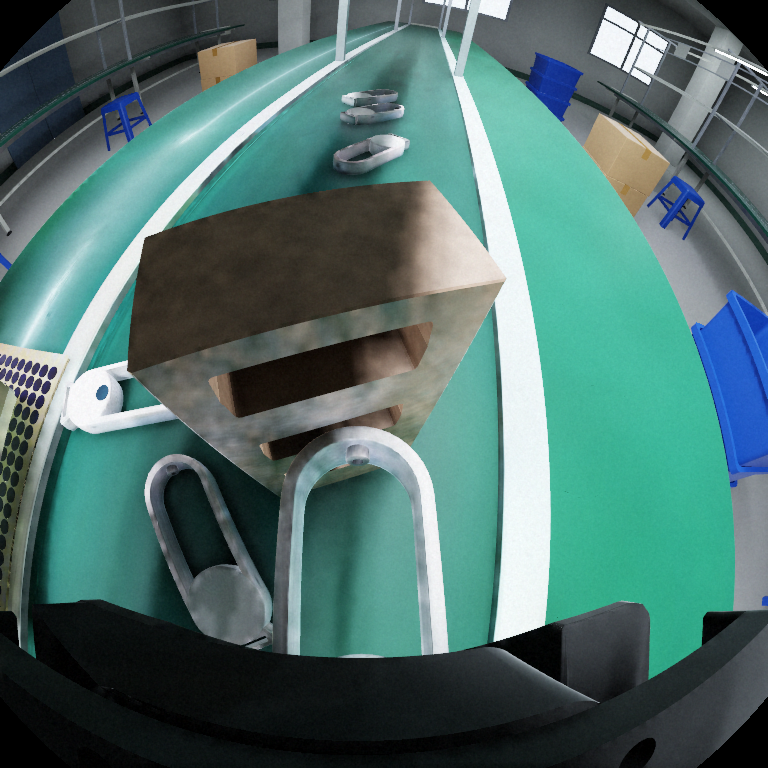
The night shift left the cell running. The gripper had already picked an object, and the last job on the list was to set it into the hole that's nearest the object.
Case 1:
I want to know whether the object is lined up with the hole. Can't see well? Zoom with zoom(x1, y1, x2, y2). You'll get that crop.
zoom(150, 300, 600, 750)
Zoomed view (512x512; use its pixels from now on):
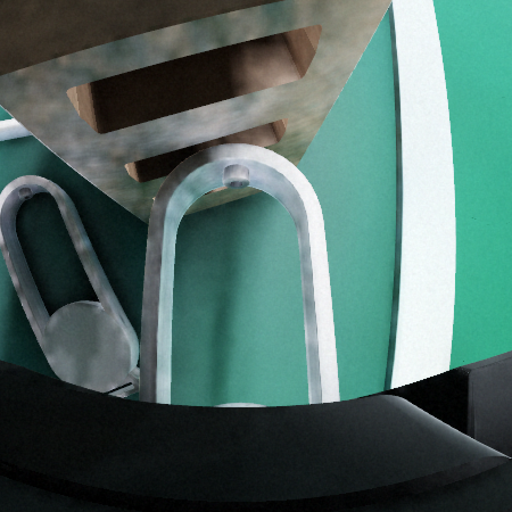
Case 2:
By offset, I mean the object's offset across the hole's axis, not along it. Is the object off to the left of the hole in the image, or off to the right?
It's off to the right.
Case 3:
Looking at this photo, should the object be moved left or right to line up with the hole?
It should be moved left.
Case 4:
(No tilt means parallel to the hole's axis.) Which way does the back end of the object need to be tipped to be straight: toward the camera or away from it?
The back end needs to be tipped away from the camera.
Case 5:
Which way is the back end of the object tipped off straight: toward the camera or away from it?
The back end is tipped toward the camera.
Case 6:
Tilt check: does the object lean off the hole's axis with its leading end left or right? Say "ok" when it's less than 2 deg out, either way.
right
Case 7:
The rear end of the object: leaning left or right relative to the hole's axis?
left
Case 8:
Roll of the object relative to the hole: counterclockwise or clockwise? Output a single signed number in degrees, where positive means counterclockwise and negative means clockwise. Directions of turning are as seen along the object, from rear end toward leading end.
0
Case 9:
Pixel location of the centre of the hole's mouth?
(209, 153)
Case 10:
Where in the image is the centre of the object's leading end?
(236, 154)
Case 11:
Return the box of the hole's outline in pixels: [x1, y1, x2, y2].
[120, 116, 291, 184]
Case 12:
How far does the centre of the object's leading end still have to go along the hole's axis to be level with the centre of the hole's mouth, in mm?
4 mm
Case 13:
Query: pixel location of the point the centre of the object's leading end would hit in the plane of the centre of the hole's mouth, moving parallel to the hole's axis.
(233, 145)
